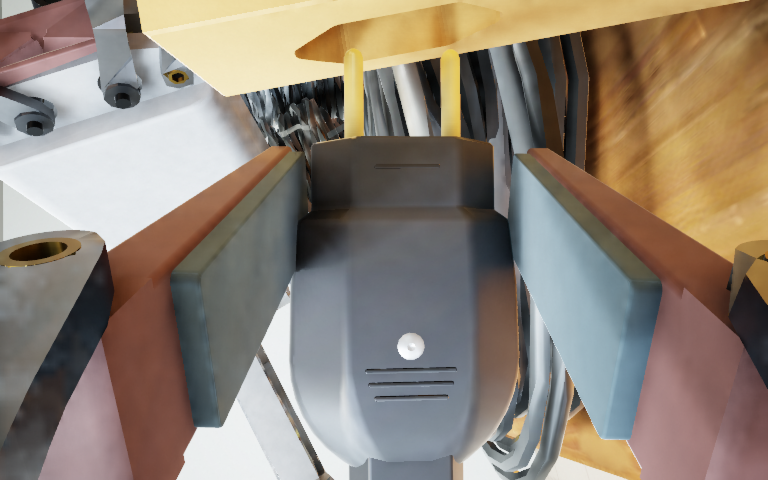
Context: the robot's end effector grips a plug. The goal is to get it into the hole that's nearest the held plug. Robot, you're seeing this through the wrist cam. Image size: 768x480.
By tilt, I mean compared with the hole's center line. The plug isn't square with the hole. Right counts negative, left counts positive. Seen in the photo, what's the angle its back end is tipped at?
9°
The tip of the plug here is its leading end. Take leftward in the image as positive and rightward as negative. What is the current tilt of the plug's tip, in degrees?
-9°
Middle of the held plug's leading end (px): (401, 50)
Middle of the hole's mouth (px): (397, 36)
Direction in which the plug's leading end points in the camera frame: [-0.01, -1.00, 0.00]
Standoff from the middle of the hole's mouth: 0.30 cm
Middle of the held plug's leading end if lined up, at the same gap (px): (400, 51)
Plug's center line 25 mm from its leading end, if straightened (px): (423, 176)
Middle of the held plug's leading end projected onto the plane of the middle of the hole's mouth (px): (399, 35)
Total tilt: 9°
